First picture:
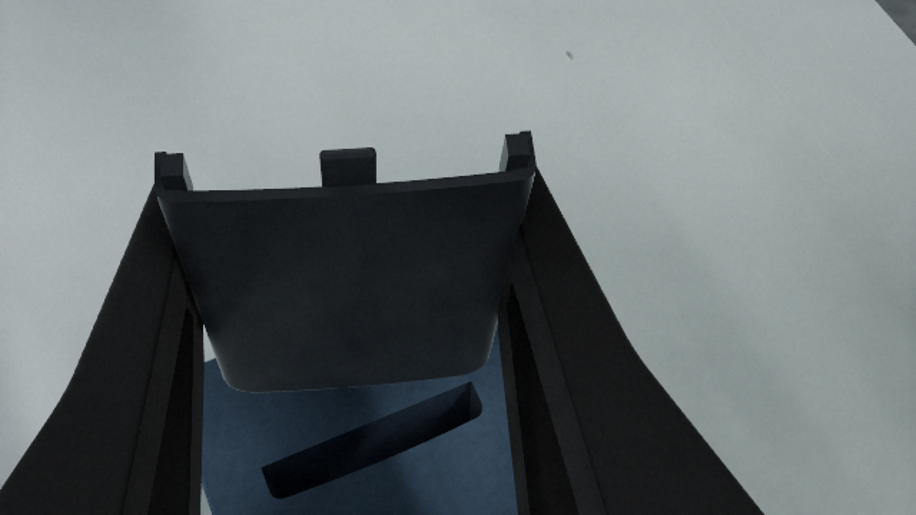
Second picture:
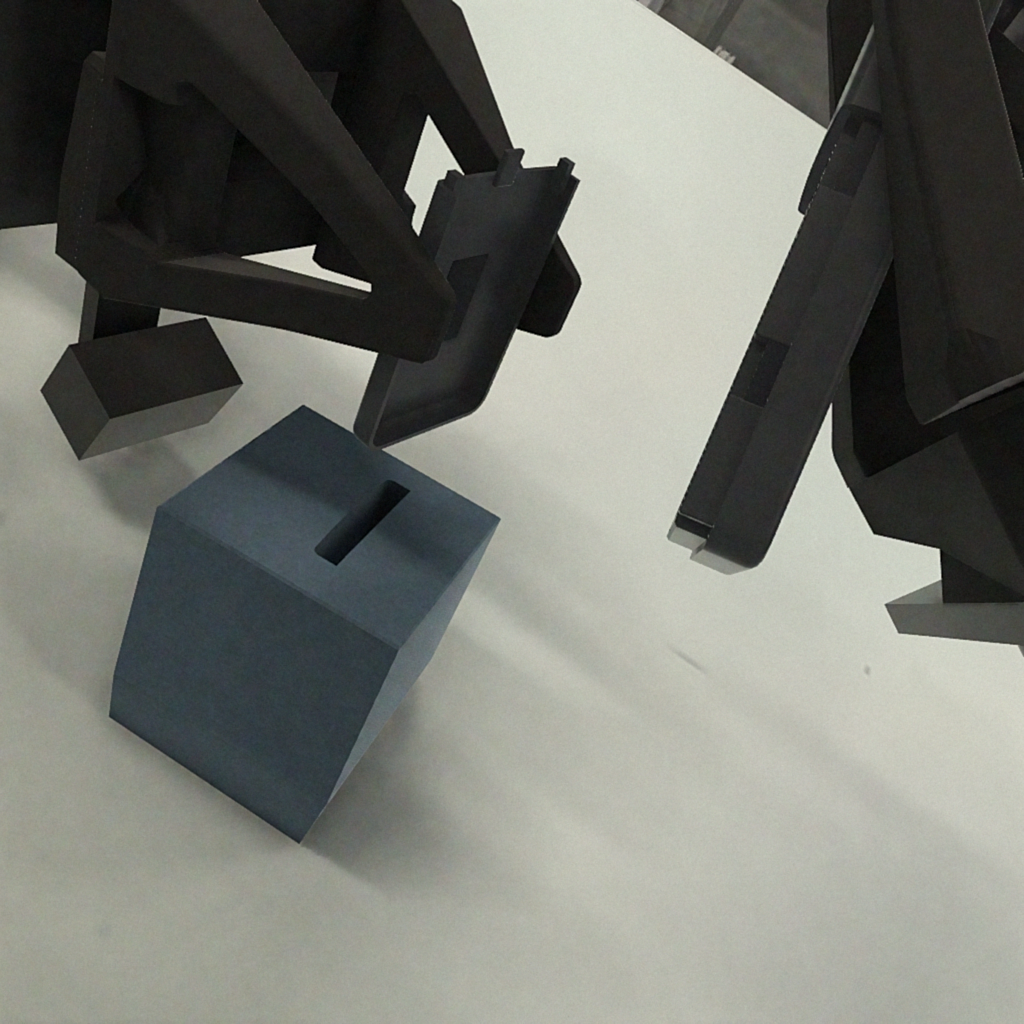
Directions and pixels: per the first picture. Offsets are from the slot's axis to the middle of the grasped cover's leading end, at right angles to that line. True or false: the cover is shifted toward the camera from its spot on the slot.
False
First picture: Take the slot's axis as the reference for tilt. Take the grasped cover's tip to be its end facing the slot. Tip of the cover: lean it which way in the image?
Right
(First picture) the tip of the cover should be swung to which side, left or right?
right
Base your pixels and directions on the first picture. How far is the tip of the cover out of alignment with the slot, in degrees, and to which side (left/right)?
3 degrees, left
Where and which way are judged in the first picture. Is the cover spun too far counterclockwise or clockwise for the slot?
Clockwise
